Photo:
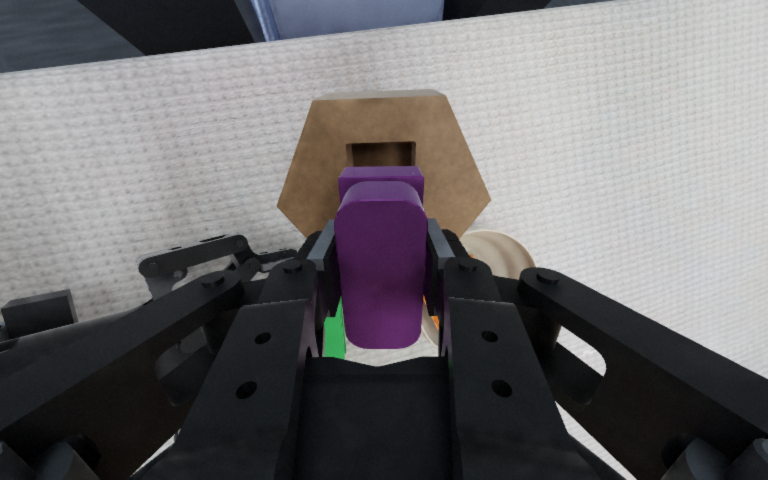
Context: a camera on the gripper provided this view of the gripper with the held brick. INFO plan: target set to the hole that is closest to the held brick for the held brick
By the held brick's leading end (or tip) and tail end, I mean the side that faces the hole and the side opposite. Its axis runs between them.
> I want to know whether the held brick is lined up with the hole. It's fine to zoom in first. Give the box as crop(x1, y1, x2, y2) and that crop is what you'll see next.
crop(240, 80, 500, 340)
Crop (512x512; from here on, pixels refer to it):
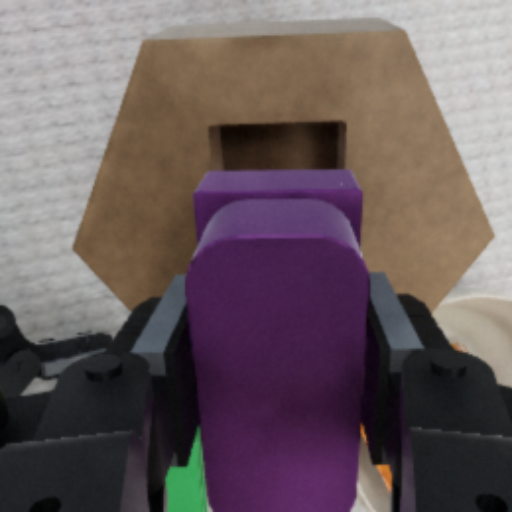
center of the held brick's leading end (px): [281, 305]
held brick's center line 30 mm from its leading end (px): [280, 375]
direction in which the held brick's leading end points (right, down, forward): [0.00, -0.45, 0.89]
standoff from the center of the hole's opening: 33.5 mm
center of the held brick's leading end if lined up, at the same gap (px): [280, 305]
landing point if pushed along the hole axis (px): [282, 243]
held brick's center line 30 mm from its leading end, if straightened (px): [280, 390]
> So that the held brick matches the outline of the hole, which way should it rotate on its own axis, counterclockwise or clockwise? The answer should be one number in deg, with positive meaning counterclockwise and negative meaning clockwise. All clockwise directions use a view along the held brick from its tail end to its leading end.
1
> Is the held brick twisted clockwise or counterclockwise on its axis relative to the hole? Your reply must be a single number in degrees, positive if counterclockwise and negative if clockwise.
-1
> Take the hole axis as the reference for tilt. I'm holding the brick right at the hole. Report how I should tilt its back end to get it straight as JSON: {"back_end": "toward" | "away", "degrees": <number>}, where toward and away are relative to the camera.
{"back_end": "away", "degrees": 7}
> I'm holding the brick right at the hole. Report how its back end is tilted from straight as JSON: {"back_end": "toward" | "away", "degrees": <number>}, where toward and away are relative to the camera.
{"back_end": "toward", "degrees": 7}
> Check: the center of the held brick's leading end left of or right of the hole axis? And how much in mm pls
right, 0.1 mm
